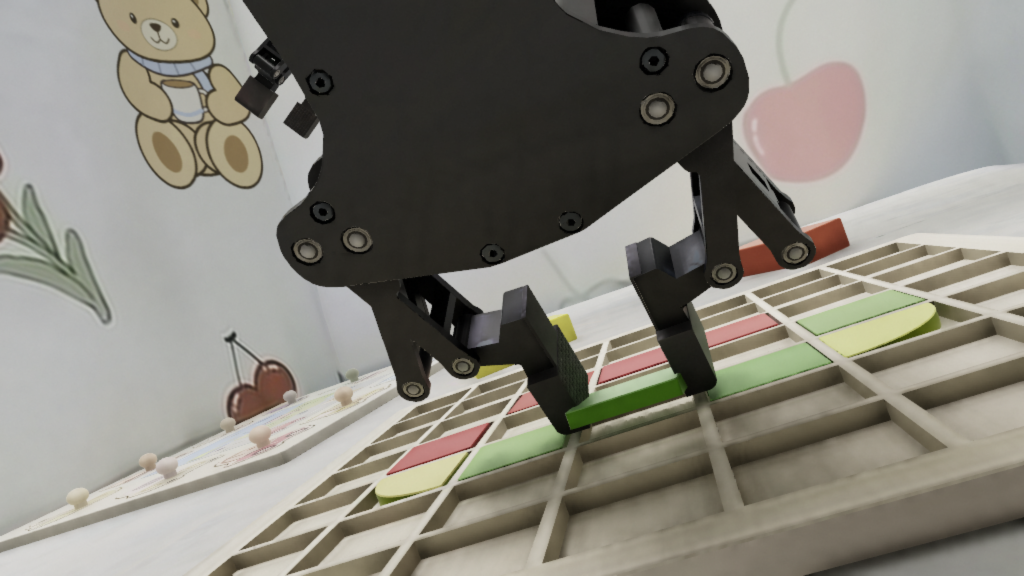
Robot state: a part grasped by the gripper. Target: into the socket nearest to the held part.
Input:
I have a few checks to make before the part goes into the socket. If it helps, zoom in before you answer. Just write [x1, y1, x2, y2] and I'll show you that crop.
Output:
[520, 290, 780, 550]
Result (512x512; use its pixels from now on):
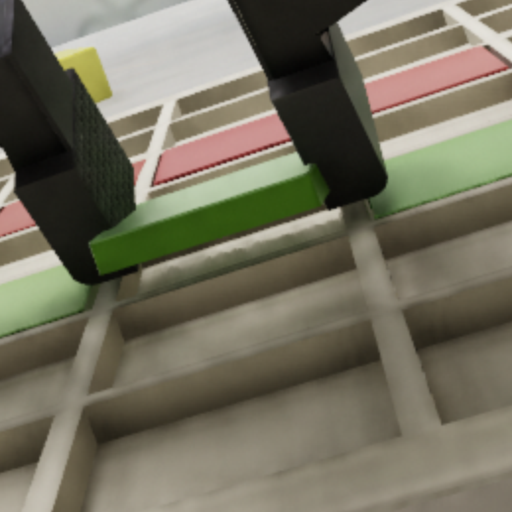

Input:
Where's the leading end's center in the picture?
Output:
[225, 220]

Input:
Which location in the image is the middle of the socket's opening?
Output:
[230, 236]

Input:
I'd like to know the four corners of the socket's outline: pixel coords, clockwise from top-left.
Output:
[132, 242], [333, 177], [347, 229], [113, 303]

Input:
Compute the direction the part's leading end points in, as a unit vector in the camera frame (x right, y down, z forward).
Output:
[0.34, 0.94, -0.07]

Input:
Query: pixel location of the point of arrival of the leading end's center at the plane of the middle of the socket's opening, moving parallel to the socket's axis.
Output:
[233, 241]

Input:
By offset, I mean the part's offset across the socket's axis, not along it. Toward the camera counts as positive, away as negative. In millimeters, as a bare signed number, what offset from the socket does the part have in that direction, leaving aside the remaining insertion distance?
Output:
3.1

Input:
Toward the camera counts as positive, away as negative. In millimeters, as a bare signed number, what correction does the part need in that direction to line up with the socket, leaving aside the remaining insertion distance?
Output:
-3.1

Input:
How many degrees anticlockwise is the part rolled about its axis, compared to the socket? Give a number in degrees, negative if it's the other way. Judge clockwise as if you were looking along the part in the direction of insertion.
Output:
-6.6

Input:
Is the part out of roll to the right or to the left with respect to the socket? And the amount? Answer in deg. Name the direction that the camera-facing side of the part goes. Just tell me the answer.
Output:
6.6° left

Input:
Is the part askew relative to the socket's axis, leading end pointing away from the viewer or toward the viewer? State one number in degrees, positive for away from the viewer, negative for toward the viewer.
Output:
-5.6

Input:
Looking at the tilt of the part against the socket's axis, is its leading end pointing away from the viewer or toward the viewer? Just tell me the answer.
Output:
toward

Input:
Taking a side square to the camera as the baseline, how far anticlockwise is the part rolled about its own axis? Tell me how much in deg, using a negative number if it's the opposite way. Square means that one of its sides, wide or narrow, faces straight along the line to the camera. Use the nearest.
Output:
-12.1
